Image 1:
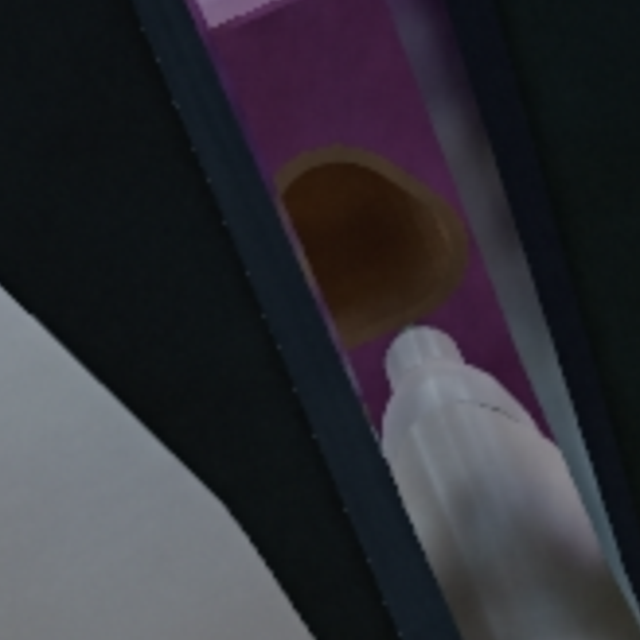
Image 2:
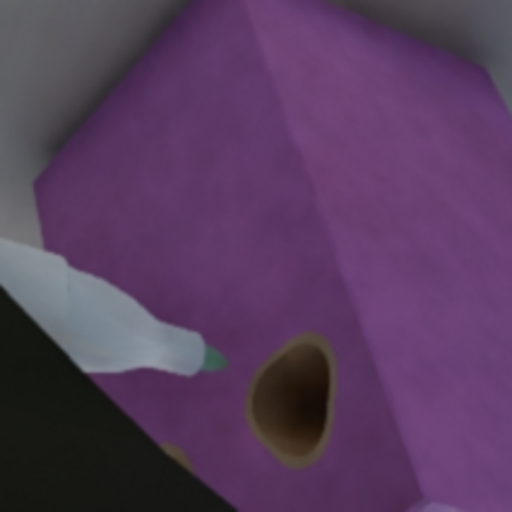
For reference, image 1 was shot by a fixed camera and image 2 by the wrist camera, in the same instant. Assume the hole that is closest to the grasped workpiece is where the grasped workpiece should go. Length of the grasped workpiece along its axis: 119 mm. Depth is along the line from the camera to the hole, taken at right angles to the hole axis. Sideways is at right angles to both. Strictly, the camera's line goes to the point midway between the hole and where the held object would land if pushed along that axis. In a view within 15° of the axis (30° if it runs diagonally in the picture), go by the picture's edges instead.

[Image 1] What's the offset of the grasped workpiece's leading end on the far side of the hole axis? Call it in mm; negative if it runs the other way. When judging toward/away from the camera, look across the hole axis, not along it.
+3.8

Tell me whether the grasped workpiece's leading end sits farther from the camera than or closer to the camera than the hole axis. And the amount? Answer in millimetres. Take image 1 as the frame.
Farther, 3.8 mm
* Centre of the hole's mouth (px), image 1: (351, 251)
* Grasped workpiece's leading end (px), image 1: (410, 331)
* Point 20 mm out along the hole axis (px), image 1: (398, 370)
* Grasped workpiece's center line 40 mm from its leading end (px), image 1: (516, 589)
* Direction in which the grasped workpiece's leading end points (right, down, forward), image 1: [-0.09, -0.35, 0.93]
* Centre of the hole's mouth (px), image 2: (292, 399)
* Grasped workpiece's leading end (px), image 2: (225, 363)
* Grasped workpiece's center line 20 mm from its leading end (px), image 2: (82, 324)
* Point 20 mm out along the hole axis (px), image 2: (151, 360)
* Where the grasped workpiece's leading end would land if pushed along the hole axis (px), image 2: (275, 378)
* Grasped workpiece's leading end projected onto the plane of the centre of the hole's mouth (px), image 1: (392, 288)

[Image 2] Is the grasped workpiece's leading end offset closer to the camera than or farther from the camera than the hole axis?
Farther

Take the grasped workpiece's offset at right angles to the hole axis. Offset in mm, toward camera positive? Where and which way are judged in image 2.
-3.7 mm
